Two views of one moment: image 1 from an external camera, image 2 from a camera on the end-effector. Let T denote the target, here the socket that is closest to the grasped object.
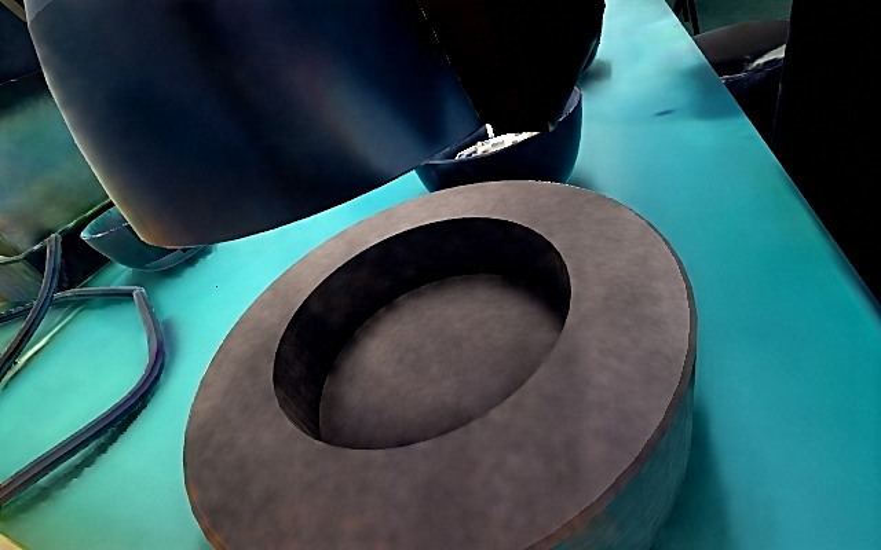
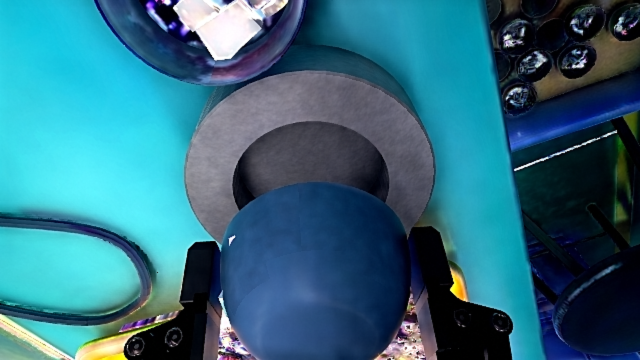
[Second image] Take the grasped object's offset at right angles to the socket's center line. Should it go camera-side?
No.
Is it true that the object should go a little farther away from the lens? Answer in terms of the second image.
Yes
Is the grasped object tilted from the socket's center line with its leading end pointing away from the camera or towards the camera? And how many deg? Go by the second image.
Away, 1°
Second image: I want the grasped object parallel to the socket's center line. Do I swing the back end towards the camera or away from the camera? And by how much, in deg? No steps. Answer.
Away, 1°
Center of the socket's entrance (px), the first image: (413, 304)
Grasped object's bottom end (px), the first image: (334, 132)
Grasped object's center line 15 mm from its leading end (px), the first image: (285, 29)
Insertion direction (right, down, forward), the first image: [0.32, 0.75, 0.58]
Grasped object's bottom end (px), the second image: (315, 256)
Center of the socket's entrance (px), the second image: (311, 190)
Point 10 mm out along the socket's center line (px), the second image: (312, 206)
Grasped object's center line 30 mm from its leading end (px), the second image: (318, 335)
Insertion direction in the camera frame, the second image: [-0.05, -0.59, 0.80]
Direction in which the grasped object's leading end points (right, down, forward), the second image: [-0.04, -0.58, 0.81]
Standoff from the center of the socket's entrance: 37.5 mm
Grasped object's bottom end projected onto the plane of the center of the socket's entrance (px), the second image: (311, 188)
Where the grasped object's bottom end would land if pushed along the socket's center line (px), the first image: (417, 300)
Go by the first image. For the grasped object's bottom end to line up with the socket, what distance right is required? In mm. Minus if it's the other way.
-1.1
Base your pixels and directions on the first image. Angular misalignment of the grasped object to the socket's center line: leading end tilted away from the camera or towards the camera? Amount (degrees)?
Towards, 1°
